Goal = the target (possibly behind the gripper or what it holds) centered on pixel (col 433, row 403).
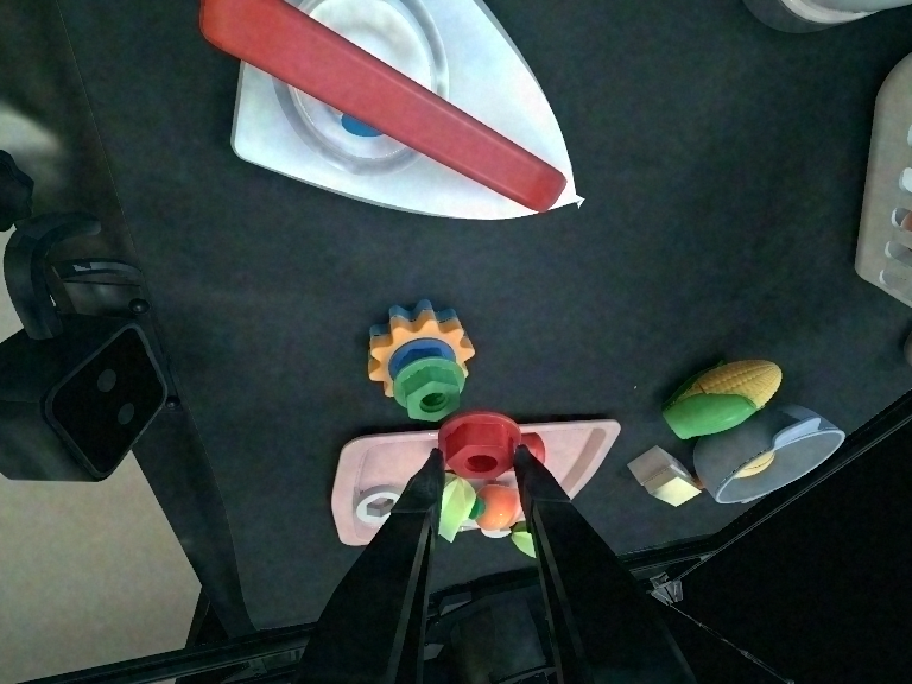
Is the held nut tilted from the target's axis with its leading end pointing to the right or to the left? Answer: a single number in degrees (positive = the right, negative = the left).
14

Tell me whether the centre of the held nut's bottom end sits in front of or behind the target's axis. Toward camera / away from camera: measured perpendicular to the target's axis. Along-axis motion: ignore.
Behind

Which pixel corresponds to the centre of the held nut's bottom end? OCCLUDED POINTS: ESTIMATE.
[479, 436]

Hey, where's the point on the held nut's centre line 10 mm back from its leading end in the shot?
[480, 458]

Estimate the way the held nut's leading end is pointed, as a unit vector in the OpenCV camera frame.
[0.00, -0.66, 0.75]

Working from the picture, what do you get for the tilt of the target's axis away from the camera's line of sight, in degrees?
49 degrees

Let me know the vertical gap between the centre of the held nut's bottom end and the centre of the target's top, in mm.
20 mm

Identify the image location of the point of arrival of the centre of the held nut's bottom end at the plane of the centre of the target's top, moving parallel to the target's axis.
[466, 401]
